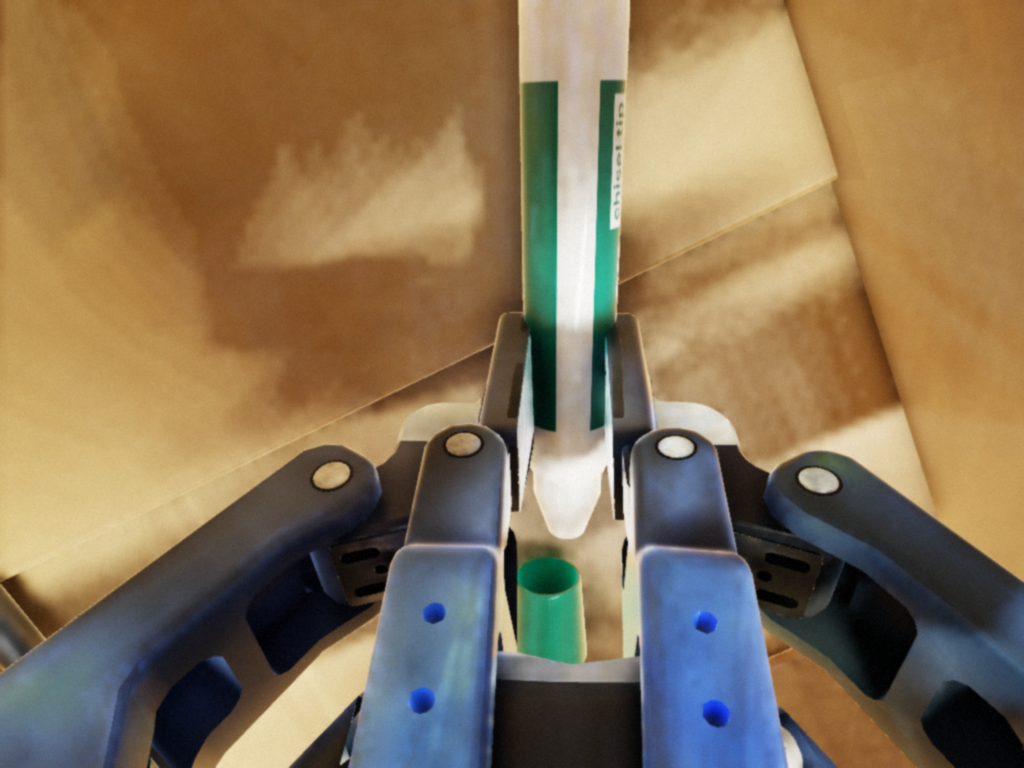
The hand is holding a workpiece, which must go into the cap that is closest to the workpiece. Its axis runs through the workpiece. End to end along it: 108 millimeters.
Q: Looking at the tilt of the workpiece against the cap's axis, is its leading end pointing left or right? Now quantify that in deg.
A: Left, 1.1°
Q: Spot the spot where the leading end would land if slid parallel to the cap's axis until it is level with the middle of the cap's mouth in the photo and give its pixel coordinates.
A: (567, 596)
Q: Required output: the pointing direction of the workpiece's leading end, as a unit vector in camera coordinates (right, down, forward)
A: [0.02, 0.92, 0.39]
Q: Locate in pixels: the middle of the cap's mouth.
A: (547, 575)
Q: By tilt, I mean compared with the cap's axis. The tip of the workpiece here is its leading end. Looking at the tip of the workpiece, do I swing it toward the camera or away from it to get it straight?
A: Toward
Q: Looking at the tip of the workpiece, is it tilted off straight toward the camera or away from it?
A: Away
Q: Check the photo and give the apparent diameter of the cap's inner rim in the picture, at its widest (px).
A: 60 px
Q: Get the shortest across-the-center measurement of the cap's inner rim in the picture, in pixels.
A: 36 px
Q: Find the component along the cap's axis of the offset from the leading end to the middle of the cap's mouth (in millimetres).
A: 18.1 mm
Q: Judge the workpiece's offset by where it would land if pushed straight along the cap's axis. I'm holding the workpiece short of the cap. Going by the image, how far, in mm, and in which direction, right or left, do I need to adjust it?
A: 4.7 mm, left
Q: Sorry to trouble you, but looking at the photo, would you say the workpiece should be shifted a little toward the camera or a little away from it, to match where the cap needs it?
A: away
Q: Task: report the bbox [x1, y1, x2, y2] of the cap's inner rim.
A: [517, 558, 577, 594]
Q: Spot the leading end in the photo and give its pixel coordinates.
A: (566, 528)
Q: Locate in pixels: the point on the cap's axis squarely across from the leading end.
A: (545, 510)
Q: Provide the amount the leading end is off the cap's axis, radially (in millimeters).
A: 9.1 mm
